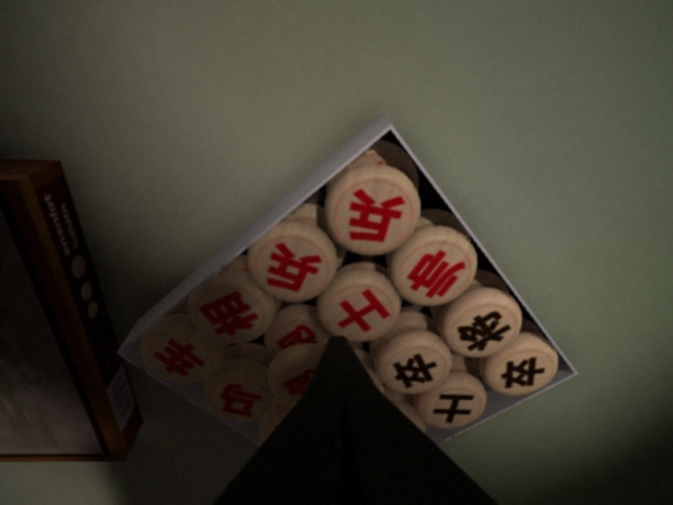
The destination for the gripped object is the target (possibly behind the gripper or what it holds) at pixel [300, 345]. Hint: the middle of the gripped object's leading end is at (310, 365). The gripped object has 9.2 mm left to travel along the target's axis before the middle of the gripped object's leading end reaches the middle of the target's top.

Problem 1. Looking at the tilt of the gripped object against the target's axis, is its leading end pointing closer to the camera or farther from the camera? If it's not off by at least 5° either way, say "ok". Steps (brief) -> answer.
Leading end at (310, 365)
10 mm back along its center line: (308, 392)
If it were straight, that would be at (309, 389)
The difference has a component of 3.2 px farther from the camera
At about 2.25 px/mm, that's 3.2 / 2.25 = 1.4 mm
Its rear end leans asin(1.4 / 10) = 8° that way, so its leading end points closer to the camera
=> Closer
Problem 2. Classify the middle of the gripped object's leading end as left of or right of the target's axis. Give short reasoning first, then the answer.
Leading end at (310, 365), target at (300, 345)
Gap along the axis ≈ 9.2 mm
Pushed straight on, it lands at (311, 346)
Its miss has a component of 10.2 px right
Scale that way ≈ 2.84 px/mm
Offset = 10.2 / 2.84 = 3.6 mm
=> Right
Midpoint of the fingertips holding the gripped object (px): (337, 352)
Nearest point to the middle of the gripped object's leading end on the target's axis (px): (299, 364)
